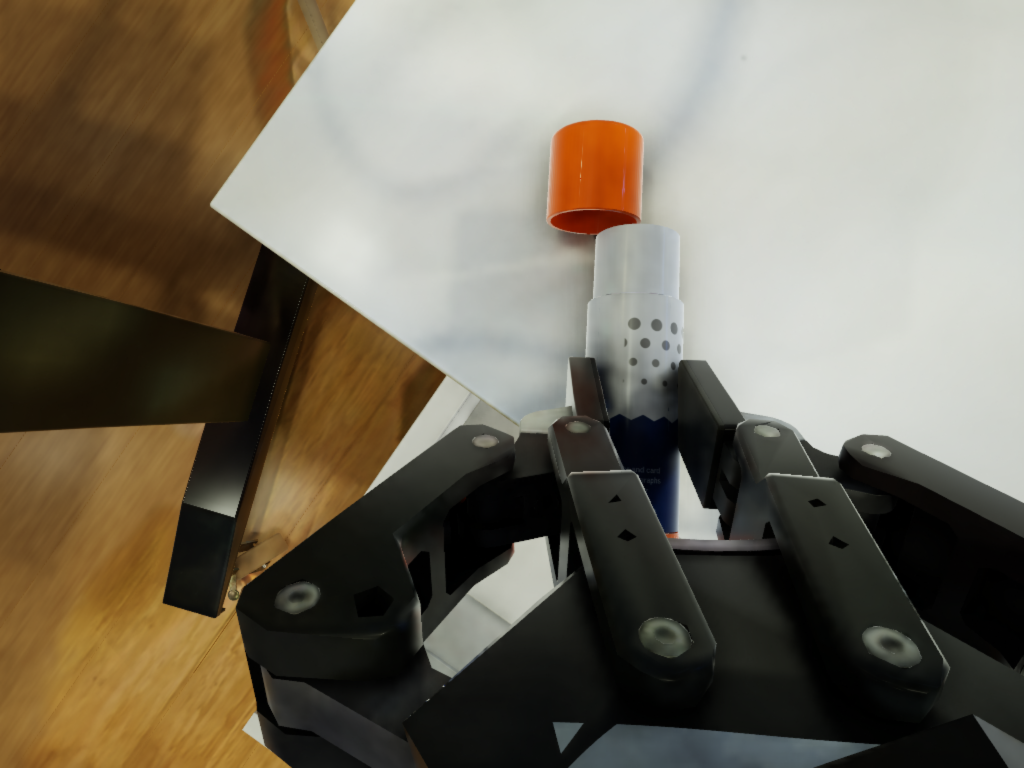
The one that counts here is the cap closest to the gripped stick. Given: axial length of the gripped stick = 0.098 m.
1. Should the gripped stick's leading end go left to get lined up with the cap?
yes
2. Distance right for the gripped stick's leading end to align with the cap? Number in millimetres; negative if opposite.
-12.8
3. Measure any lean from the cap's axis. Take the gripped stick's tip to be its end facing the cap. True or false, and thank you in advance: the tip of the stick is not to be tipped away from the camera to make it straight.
True
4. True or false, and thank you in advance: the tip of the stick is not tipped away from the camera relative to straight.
False
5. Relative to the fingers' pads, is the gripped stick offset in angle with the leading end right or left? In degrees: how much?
1° right
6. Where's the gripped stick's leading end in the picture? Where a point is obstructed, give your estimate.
(637, 239)
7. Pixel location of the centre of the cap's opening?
(593, 222)
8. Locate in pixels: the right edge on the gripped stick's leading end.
(679, 239)
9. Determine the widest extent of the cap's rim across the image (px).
86
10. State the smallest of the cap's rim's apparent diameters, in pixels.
24
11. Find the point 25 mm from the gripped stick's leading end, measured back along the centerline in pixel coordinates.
(634, 325)
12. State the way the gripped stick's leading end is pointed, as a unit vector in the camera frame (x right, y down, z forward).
[0.06, -0.99, 0.13]
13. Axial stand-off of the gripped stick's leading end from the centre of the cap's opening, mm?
4.8 mm
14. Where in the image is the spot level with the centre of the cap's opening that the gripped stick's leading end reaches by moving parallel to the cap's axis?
(638, 222)
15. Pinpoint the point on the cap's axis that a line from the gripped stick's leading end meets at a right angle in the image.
(592, 239)
